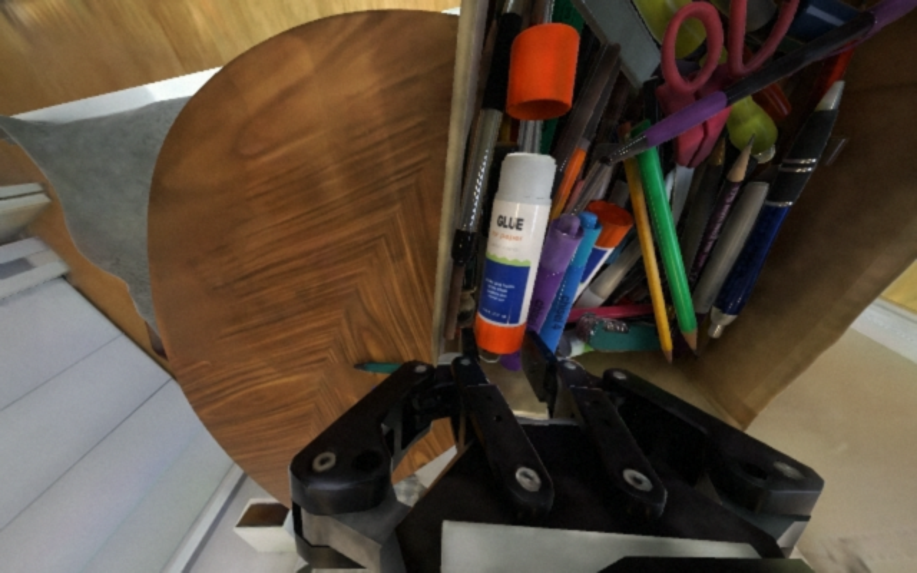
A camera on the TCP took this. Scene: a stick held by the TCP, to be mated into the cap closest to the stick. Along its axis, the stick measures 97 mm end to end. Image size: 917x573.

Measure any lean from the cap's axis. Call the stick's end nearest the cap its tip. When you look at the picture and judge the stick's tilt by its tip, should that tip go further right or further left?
The tip should go further left.

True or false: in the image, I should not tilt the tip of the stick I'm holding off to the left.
False

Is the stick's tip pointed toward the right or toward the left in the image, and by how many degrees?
Toward the right, 4.8°

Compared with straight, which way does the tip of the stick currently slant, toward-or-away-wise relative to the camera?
Toward the camera

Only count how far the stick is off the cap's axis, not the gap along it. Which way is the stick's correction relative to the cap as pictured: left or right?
Right

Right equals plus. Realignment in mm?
2 mm

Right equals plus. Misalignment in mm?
-2 mm
